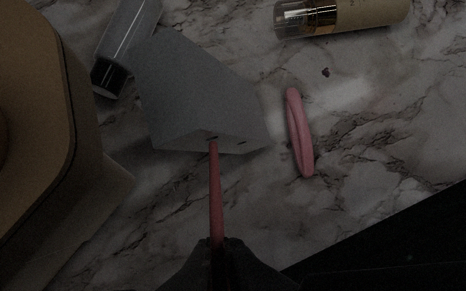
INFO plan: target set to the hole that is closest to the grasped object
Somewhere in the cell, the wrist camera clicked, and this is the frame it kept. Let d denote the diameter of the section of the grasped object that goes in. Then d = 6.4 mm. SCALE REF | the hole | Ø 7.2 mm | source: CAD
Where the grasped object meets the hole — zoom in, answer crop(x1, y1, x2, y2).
crop(170, 110, 270, 210)
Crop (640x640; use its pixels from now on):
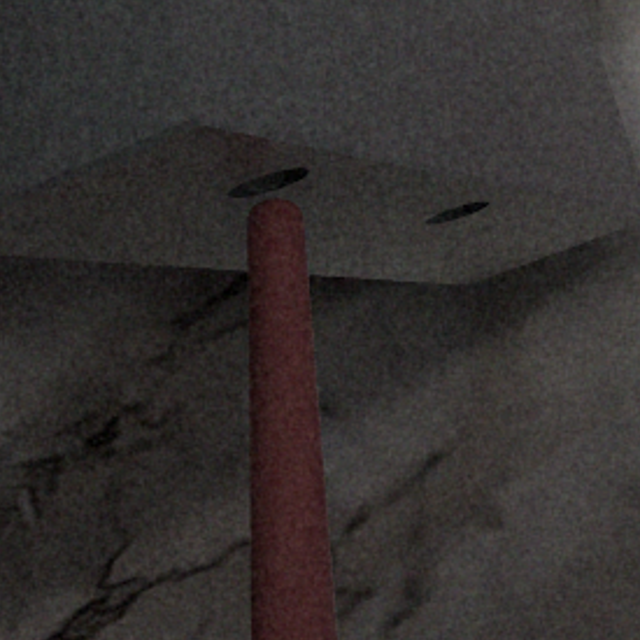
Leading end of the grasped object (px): (275, 208)
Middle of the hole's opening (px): (268, 183)
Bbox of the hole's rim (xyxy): [227, 168, 309, 197]
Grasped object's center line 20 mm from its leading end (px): (284, 424)
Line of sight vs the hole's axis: 78.2 degrees
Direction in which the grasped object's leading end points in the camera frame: [-0.07, -0.85, 0.53]
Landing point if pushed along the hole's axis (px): (264, 175)
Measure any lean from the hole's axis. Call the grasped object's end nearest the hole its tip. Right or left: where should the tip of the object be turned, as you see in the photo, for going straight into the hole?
left
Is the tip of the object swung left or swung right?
It's swung right.
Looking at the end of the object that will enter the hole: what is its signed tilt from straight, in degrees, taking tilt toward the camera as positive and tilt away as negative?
-22.3°
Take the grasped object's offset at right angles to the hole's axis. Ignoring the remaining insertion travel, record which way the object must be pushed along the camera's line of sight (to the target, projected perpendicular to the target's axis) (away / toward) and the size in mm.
Away, 3.4 mm
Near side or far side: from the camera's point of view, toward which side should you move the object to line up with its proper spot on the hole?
Far side
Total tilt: 25.2 degrees
